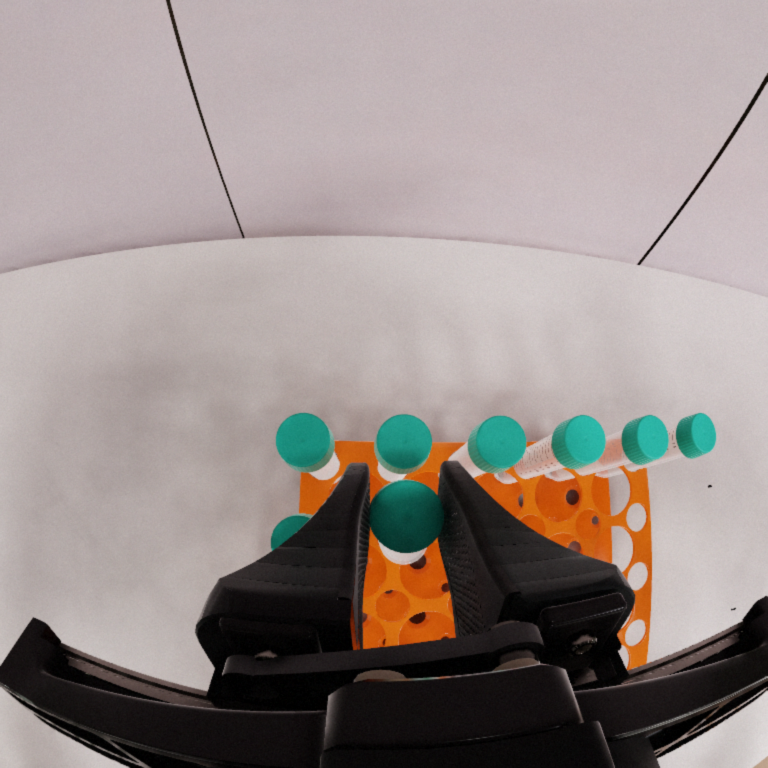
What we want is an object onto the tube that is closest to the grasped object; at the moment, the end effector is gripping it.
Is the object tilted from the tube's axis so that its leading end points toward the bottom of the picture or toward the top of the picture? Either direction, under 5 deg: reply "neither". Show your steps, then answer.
Leading end at (405, 515)
10 mm back along its center line: (407, 516)
If it were straight, that would be at (408, 515)
The difference has a component of 1.4 px toward the bottom of the picture
At about 3.69 px/mm, that's 1.4 / 3.69 = 0.4 mm
Its tail end leans asin(0.4 / 10) = 2° that way, so its leading end points toward the top of the picture
=> neither

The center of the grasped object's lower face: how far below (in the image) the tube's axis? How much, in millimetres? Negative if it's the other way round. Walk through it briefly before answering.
Leading end at (405, 515), tube at (403, 541)
Gap along the axis ≈ 20.2 mm
Pushed straight on, it lands at (399, 516)
Its miss has a component of 25.1 px toward the top of the picture
Scale that way ≈ 2.87 px/mm
Offset = 25.1 / 2.87 = 8.7 mm
=> -8.7

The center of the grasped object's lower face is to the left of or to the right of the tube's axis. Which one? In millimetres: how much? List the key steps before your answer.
Leading end at (405, 515), tube at (403, 541)
Gap along the axis ≈ 20.2 mm
Pushed straight on, it lands at (399, 516)
Its miss has a component of 3.8 px left
Scale that way ≈ 2.93 px/mm
Offset = 3.8 / 2.93 = 1.3 mm
=> left, 1.3 mm
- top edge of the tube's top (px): (403, 517)
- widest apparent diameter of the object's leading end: 73 px
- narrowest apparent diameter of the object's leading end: 71 px
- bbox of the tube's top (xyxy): [379, 517, 427, 564]
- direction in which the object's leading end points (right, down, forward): [0.00, 0.30, 0.95]
